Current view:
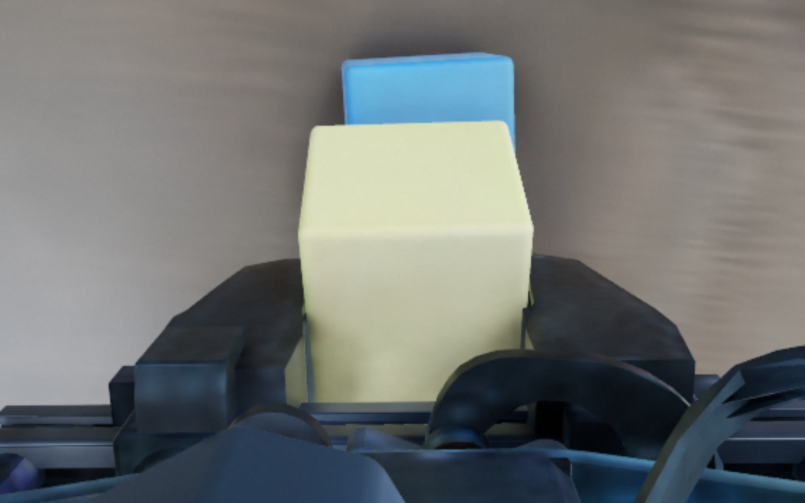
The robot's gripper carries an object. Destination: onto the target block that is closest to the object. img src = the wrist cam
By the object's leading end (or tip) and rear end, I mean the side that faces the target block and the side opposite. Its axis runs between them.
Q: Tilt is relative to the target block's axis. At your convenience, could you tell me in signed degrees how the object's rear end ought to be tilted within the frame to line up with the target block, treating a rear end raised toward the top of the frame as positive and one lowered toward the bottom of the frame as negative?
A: +21°
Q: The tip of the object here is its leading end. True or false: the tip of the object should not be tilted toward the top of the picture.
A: True
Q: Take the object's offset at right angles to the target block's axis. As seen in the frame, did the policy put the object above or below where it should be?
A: Below
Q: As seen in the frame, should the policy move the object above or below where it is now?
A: Above
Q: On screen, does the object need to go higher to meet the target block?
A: Yes
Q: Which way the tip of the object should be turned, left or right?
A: It should be turned to the left.
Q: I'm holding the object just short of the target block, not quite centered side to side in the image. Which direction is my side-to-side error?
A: Leftward.
